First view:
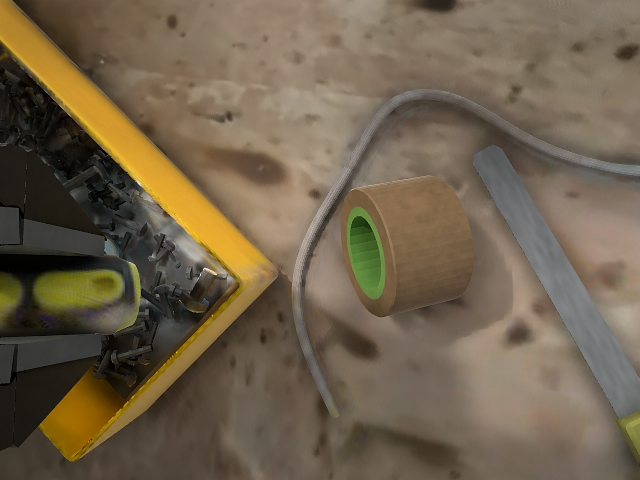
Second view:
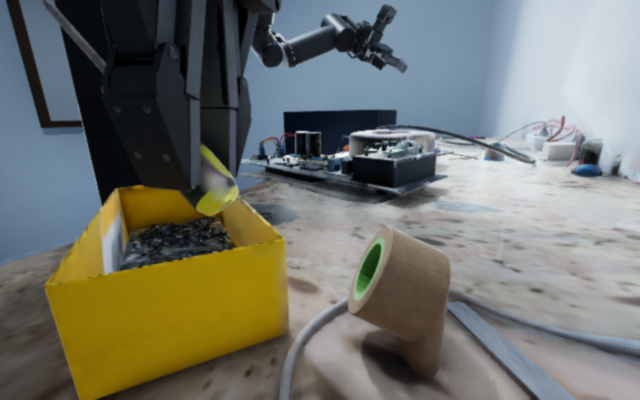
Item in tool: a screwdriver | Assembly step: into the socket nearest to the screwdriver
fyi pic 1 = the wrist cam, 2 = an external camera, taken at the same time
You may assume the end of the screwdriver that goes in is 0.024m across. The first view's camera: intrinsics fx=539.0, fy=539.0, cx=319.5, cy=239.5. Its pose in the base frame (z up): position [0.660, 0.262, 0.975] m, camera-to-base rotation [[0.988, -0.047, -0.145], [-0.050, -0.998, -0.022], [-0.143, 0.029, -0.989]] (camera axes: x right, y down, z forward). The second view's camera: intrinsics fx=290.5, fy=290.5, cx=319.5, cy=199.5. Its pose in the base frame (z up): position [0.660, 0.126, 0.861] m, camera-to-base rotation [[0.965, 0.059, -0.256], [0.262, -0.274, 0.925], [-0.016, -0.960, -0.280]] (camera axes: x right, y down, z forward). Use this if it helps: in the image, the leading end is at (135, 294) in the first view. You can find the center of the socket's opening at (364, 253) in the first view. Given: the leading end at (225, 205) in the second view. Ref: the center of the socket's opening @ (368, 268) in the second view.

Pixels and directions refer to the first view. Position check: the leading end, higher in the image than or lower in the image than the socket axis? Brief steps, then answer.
Leading end at (135, 294), socket at (364, 253)
Gap along the axis ≈ 75.5 mm
Pushed straight in, it lands at (360, 247)
Its miss has a component of 6.4 px up in the image
Scale that way ≈ 2.89 px/mm
Offset = 6.4 / 2.89 = 2.2 mm
So: higher
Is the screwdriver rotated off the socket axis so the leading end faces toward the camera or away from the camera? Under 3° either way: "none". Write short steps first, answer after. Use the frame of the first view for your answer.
If it were straight, the screwdriver would be seen about 93° from end-on
It's seen about 73° from end-on
Its back end leans 93 - 73 = 20° toward the camera, so its leading end points away from the camera
So: away
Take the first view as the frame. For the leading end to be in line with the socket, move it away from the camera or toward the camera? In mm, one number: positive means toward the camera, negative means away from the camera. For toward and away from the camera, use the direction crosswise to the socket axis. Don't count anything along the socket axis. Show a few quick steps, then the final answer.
The first view: leading end at (135, 294), socket at (364, 253)
The second view: leading end at (225, 205), socket at (368, 268)
Let g be the gap along the axis, d the offset away from the first view's camera, and s the offset downward in the first view
s ≈ -2.2 mm
In the first view it looks 71.5 mm out along the axis: 0.93 g + 0.36 d = 71.5
In the second view it looks 1.9 mm across the axis (down is positive): 0.92 d + 0.4 s = 1.9
Solving: g = 75.7 mm, d = 3.0 mm
So: 3.0
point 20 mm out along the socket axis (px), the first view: (309, 264)
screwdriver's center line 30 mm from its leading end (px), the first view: (25, 295)
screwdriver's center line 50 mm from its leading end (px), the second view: (160, 131)
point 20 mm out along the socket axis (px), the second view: (330, 250)
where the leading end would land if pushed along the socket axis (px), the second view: (365, 271)
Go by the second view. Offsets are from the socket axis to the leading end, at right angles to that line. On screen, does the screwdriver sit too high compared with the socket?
No
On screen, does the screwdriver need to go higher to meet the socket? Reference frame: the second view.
Yes
